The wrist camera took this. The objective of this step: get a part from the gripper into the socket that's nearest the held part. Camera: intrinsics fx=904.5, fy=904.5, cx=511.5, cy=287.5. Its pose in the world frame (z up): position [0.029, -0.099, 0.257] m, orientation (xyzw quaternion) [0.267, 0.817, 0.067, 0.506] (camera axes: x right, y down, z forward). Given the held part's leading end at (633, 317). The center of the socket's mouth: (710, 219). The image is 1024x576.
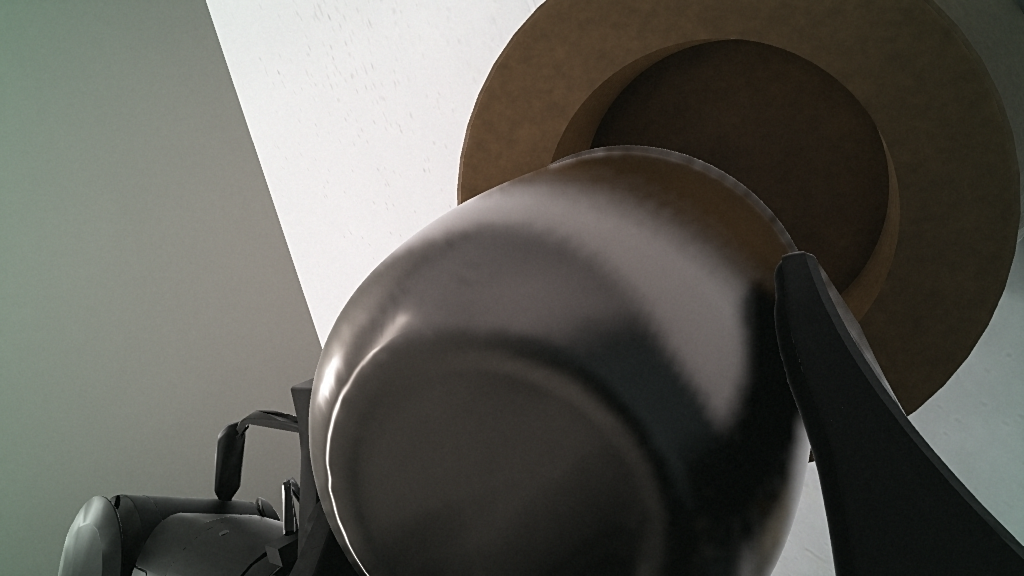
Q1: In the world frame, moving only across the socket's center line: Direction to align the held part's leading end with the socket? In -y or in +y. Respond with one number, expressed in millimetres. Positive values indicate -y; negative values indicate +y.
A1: 6.0
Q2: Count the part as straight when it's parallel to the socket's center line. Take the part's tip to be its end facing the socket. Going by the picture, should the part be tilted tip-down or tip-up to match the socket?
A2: tip-down
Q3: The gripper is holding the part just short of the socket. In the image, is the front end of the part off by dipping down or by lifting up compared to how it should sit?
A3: up
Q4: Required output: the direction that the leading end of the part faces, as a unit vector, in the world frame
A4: [0.52, -0.23, -0.82]
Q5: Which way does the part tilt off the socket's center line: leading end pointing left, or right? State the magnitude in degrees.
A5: 2 degrees right
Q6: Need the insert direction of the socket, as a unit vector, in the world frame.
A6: [0.59, -0.19, -0.79]
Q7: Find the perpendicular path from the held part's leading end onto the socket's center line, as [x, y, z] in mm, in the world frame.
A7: [-16.2, -6.0, -10.6]
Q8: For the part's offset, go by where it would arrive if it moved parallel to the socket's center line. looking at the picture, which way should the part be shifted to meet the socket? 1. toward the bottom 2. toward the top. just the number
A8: 2
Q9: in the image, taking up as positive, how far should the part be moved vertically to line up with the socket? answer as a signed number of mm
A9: +16.6 mm
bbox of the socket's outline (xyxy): [543, 38, 899, 383]
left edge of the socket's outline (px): (543, 209)
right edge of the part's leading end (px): (815, 338)
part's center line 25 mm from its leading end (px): (598, 366)
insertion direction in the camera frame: [0.32, -0.25, 0.91]
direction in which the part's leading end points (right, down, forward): [0.36, -0.32, 0.88]
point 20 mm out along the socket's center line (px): (698, 236)
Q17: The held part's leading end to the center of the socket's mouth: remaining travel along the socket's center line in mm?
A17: Unclear when looking along the axis: probably 11 to 32 mm. A look from the side would help.
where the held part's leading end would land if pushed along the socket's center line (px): (654, 288)
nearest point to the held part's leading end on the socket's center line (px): (695, 240)
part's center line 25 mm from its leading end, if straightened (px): (604, 357)
